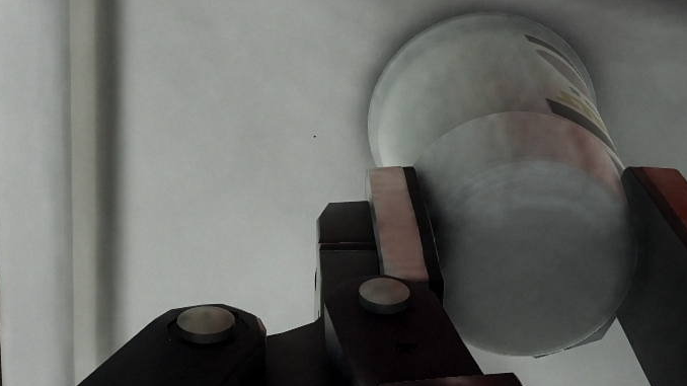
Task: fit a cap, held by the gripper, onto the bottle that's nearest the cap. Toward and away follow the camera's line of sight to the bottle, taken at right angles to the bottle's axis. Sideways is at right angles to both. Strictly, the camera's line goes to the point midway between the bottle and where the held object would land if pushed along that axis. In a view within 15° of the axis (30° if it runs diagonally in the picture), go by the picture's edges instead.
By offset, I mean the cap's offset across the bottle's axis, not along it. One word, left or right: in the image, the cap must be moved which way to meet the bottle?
right

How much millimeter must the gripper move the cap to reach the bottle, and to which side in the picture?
2 mm to the right

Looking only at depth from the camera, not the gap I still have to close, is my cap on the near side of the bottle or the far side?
It's on the near side.

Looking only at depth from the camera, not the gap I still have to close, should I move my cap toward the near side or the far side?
Toward the far side.
